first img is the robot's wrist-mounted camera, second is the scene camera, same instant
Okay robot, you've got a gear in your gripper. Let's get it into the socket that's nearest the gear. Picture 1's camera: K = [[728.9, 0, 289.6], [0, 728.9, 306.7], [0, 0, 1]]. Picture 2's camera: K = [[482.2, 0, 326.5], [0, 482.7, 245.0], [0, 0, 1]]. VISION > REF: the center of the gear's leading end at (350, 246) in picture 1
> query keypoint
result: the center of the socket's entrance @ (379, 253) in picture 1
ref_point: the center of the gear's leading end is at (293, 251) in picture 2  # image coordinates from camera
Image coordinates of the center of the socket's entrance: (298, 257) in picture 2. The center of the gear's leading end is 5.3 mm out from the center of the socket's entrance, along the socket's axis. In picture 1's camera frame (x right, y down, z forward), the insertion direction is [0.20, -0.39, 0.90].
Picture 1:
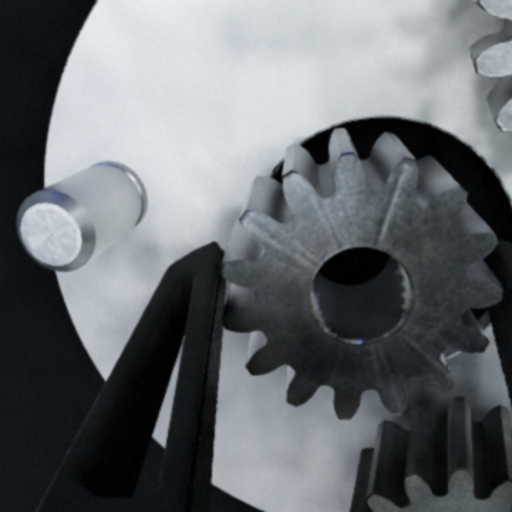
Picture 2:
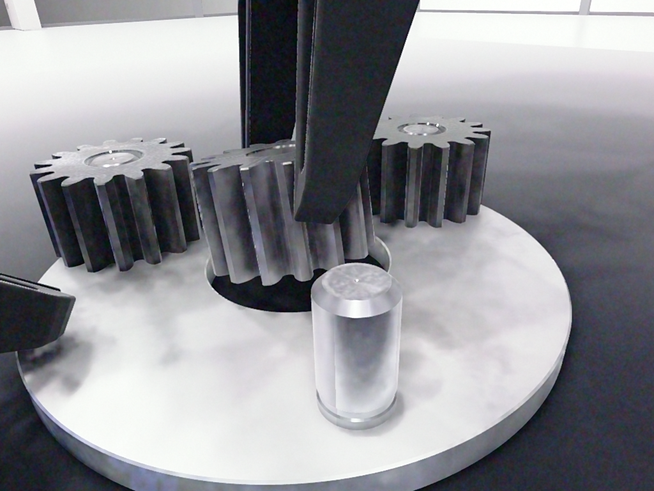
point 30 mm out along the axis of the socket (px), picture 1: (362, 317)
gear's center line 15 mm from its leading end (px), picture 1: (355, 272)
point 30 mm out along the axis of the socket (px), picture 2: (291, 151)
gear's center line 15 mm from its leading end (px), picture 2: (284, 195)
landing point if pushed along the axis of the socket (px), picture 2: (294, 268)
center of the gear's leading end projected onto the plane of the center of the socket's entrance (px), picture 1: (353, 237)
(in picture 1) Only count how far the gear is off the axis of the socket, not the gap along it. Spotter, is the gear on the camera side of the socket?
Yes
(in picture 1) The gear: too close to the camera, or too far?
Too close
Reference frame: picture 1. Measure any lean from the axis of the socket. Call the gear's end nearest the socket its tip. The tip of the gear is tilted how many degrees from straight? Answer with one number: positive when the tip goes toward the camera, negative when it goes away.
-5°
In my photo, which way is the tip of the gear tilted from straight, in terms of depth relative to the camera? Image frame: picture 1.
Away from the camera
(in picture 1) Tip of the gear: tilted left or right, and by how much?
Left by 9°
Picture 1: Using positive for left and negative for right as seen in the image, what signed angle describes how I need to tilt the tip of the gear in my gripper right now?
-9°
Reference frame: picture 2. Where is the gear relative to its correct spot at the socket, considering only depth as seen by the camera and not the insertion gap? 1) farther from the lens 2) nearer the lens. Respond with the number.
2
